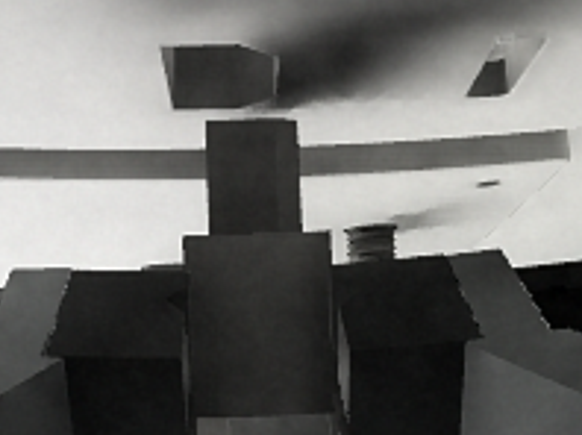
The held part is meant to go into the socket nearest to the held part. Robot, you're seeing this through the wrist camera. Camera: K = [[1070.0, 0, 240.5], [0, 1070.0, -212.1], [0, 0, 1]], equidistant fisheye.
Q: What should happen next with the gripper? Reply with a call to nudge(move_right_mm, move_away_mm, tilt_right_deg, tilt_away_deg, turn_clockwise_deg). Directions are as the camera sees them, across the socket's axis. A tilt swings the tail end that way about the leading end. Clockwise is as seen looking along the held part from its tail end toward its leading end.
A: nudge(-2.7, -3.4, -1, -10, 0)
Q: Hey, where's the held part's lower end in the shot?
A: (250, 129)
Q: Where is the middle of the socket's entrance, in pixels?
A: (220, 81)
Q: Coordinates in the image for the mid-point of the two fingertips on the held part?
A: (259, 329)
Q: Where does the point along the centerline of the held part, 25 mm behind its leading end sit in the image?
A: (260, 391)
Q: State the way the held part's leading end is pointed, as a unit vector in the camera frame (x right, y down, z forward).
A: [-0.03, -0.91, 0.42]
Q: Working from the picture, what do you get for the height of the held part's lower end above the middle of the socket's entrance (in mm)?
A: 3.8 mm
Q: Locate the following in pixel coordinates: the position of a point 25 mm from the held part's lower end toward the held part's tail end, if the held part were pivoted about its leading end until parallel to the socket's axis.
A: (258, 393)
